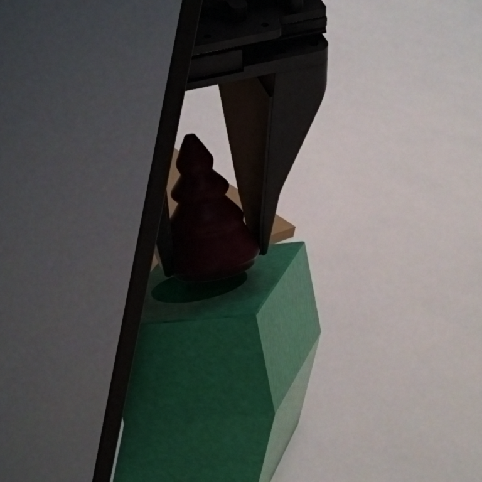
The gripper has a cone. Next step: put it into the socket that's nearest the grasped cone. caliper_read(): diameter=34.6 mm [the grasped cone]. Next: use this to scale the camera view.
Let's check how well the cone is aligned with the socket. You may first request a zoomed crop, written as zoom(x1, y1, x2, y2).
zoom(110, 50, 390, 330)
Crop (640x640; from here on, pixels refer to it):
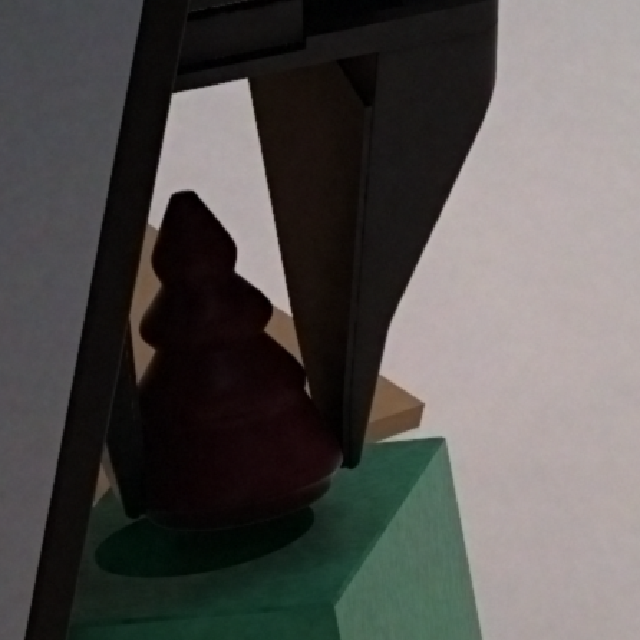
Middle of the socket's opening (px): (204, 535)
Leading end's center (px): (240, 509)
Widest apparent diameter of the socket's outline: 225 px
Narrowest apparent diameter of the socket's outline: 70 px
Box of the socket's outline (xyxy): [93, 496, 314, 577]
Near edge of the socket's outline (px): (210, 571)
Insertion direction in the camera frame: [0.18, 0.94, 0.29]
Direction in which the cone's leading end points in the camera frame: [0.17, 0.96, 0.22]
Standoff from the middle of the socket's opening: 4.0 mm
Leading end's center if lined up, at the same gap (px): (199, 512)
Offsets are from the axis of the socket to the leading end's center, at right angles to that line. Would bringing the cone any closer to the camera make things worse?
Yes
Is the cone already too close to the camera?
Yes
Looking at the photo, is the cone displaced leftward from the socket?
No
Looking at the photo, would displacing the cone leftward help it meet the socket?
Yes
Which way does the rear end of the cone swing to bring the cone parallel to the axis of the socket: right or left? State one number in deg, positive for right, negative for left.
-0.7
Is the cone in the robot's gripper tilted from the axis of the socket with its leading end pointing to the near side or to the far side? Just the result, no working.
Near side
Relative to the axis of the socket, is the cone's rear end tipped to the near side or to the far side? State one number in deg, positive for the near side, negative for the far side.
-4.1
